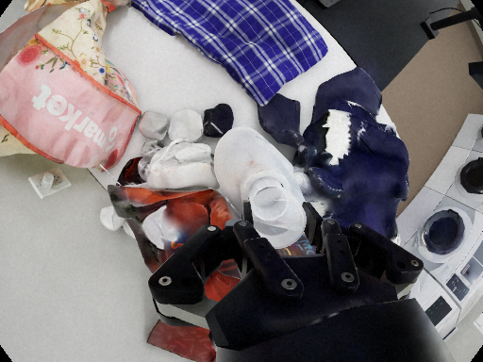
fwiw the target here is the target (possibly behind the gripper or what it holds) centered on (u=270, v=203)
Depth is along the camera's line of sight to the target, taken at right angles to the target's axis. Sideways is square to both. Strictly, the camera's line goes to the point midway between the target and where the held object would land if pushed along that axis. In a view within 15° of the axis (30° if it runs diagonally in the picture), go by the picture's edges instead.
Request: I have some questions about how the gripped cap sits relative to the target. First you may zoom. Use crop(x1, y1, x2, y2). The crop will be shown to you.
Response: crop(220, 150, 330, 260)
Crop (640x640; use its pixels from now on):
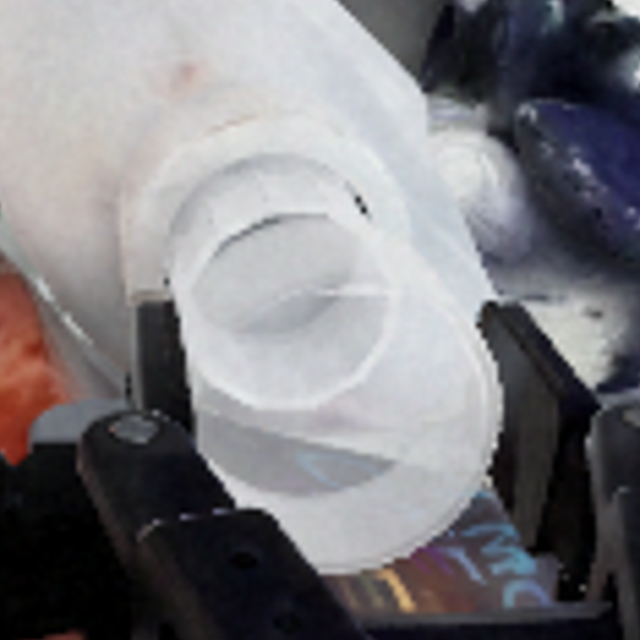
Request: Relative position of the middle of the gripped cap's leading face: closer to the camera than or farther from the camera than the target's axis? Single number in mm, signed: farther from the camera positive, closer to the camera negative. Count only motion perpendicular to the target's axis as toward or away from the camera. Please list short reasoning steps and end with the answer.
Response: Leading end at (314, 365), target at (291, 309)
Gap along the axis ≈ 30.4 mm
Pushed straight on, it lands at (284, 292)
Its miss has a component of 18.6 px closer to the camera
Scale that way ≈ 5.21 px/mm
Offset = 18.6 / 5.21 = 3.6 mm
Final answer: -3.6
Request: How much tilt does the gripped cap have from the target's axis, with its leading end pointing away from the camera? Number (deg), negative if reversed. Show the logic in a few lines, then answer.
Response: If it were straight, the gripped cap would be seen about 27° from end-on
It's seen about 23° from end-on
Its tail end leans 27 - 23 = 4° closer to the camera, so its leading end points farther from the camera
Final answer: 4
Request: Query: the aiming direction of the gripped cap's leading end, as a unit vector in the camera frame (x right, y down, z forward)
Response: [-0.01, -0.20, 0.98]
